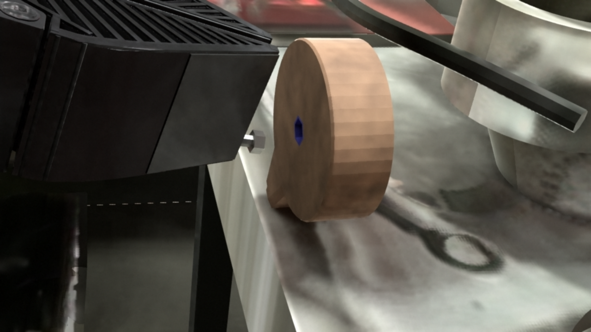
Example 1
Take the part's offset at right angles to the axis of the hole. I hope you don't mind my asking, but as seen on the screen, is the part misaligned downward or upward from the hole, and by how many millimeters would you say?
Downward, 2.4 mm
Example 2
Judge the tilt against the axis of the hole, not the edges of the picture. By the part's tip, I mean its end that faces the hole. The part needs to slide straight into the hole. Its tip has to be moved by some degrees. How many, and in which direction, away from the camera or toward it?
6 degrees, toward the camera.
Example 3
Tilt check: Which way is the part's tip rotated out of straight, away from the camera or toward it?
The tip is rotated 6° away from the camera.
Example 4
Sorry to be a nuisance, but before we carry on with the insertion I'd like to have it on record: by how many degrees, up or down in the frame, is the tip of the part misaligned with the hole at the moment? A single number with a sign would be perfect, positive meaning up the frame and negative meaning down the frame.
-9°
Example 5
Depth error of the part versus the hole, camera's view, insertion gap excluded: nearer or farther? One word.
nearer
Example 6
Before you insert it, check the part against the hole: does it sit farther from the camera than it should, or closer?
Closer
